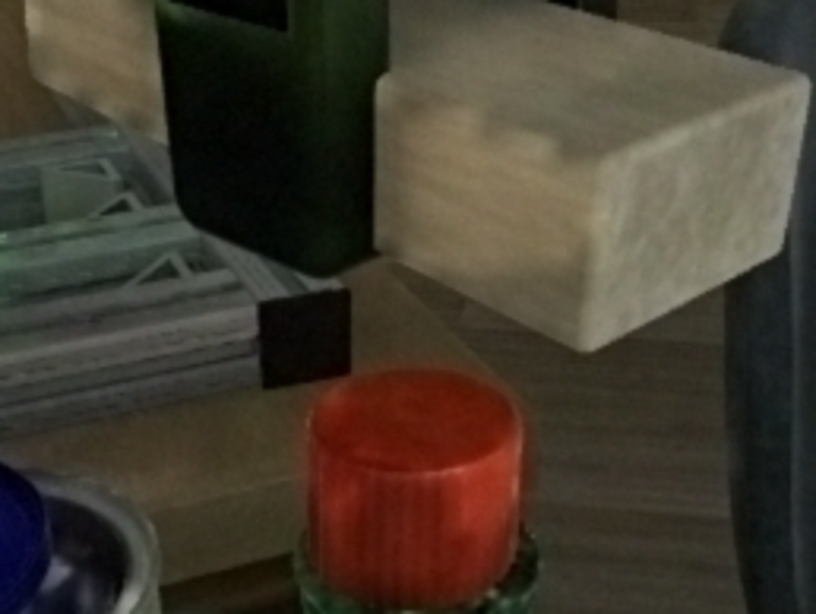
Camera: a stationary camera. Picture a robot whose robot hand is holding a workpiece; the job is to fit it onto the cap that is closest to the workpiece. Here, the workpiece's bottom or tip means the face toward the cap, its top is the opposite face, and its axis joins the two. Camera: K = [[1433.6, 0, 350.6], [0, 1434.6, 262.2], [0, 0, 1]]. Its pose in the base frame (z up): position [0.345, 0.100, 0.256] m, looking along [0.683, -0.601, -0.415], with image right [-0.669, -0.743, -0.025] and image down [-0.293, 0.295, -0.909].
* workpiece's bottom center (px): [361, 165]
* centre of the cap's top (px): [415, 415]
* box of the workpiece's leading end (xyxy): [32, 42, 785, 365]
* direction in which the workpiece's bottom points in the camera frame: [0.01, 0.89, 0.46]
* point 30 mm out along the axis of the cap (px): [413, 148]
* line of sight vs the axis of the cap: 59.3 degrees
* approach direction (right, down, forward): [0.03, 0.91, 0.42]
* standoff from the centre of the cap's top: 3.07 cm
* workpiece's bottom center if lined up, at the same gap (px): [412, 142]
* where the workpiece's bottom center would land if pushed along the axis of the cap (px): [367, 445]
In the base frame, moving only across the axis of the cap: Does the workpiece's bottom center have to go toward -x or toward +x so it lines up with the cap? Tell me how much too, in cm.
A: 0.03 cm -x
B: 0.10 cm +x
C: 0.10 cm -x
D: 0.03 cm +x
B
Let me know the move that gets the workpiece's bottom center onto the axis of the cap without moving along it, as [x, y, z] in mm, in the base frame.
[1.0, -7.7, 0.0]
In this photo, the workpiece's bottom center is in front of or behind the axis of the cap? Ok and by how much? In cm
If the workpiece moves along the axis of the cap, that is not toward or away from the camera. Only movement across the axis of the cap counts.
0.60 cm in front
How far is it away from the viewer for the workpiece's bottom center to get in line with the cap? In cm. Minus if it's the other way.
0.60
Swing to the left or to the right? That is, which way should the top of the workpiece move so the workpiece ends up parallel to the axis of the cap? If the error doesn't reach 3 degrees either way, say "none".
none
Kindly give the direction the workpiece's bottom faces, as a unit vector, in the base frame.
[0.05, -0.02, -1.00]
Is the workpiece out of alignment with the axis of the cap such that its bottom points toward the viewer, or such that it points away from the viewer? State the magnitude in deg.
2.7 degrees away
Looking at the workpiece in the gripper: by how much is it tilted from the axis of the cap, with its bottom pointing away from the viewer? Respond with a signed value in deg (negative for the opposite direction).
2.7
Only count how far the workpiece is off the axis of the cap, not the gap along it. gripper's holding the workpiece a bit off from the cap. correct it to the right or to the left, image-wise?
to the right
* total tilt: 2.9 degrees
